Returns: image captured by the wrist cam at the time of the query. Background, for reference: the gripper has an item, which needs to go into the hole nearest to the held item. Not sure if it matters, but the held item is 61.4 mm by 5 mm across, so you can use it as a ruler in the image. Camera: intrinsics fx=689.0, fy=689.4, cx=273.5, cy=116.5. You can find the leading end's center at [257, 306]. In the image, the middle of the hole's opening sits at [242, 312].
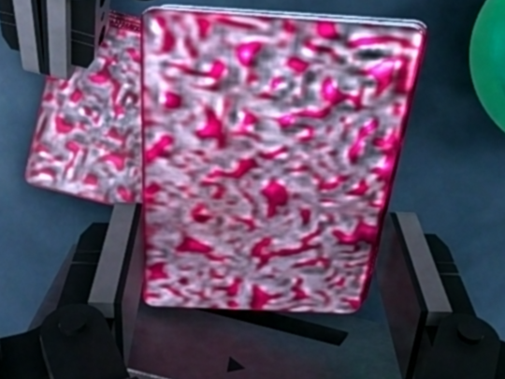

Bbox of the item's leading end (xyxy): [150, 296, 360, 316]
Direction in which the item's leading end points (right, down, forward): [-0.09, 0.83, 0.55]
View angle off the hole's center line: 46 deg
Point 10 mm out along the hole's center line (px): [251, 287]
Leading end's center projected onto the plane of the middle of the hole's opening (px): [252, 321]
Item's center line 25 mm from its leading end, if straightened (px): [281, 238]
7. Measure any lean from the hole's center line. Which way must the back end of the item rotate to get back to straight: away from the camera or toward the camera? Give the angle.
Away from the camera, 6°
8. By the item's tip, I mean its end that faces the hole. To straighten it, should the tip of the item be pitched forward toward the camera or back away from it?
The tip should be pitched forward toward the camera.
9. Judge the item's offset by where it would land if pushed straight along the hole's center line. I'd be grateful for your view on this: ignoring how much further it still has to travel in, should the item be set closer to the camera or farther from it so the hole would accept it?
farther
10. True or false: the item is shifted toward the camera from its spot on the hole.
True
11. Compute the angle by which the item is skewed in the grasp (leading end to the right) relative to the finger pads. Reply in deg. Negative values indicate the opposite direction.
-1
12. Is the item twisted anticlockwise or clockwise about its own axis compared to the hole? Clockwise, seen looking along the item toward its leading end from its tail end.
Anticlockwise
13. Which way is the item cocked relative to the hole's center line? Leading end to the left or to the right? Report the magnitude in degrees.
9 deg right
